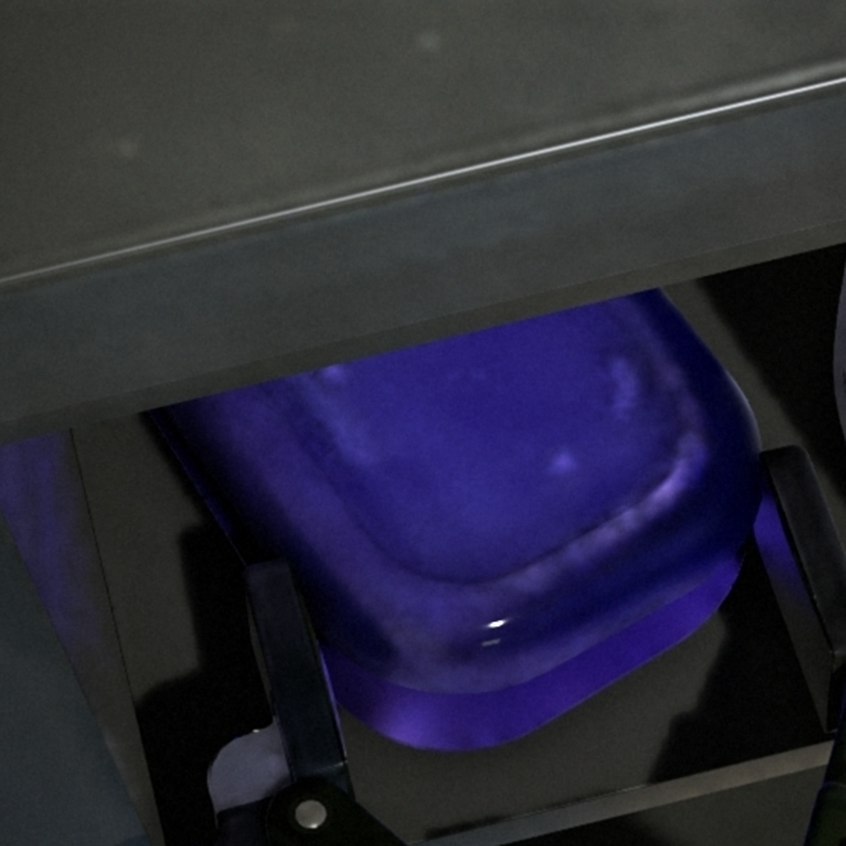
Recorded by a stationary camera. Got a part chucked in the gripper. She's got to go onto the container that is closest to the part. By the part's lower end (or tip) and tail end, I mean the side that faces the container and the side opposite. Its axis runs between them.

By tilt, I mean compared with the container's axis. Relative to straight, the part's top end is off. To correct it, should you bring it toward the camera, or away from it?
toward
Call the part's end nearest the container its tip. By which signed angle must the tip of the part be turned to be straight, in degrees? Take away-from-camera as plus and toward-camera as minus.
+14°
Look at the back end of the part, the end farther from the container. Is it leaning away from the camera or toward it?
Away
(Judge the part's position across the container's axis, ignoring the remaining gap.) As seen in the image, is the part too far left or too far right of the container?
Too far right
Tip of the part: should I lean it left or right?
Right.
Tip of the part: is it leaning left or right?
Left.
